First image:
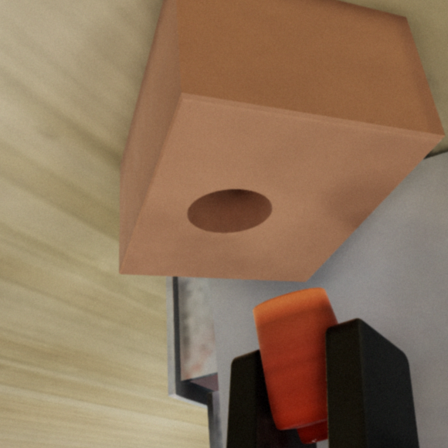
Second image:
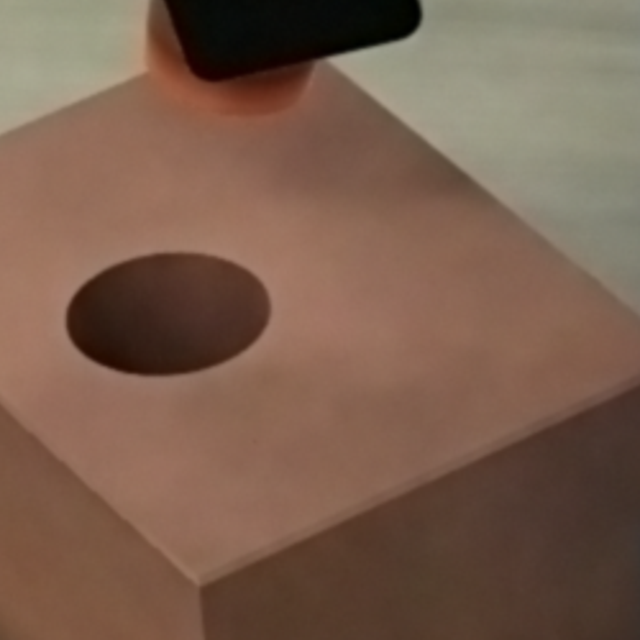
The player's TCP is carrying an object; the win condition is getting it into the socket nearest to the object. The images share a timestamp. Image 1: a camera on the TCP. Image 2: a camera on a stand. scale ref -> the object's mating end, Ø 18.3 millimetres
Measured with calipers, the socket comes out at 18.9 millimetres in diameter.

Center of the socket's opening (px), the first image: (230, 212)
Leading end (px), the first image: (288, 298)
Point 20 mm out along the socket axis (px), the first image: (238, 295)
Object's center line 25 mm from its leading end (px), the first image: (323, 421)
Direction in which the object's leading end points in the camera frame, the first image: [-0.27, -0.92, 0.28]
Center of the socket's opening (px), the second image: (168, 313)
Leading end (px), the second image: (226, 68)
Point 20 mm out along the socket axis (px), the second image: (150, 136)
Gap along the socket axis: 21.7 mm
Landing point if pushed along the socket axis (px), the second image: (243, 259)
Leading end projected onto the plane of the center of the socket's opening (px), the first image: (276, 209)

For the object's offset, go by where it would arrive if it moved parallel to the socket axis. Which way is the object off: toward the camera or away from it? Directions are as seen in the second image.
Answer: Away from the camera, 7.3 mm.

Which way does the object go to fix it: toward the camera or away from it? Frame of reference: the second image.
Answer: Toward the camera, 7.3 mm.

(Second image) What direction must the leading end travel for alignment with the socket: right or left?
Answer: Left

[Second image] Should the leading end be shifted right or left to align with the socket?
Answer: Left

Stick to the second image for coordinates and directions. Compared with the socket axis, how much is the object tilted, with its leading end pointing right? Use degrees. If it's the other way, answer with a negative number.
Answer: -15

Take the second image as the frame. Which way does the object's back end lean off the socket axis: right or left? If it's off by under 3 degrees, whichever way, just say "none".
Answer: Right

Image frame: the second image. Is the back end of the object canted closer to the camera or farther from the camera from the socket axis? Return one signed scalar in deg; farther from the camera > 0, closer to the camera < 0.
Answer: -1

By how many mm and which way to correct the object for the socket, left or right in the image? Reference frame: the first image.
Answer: 10.3 mm left
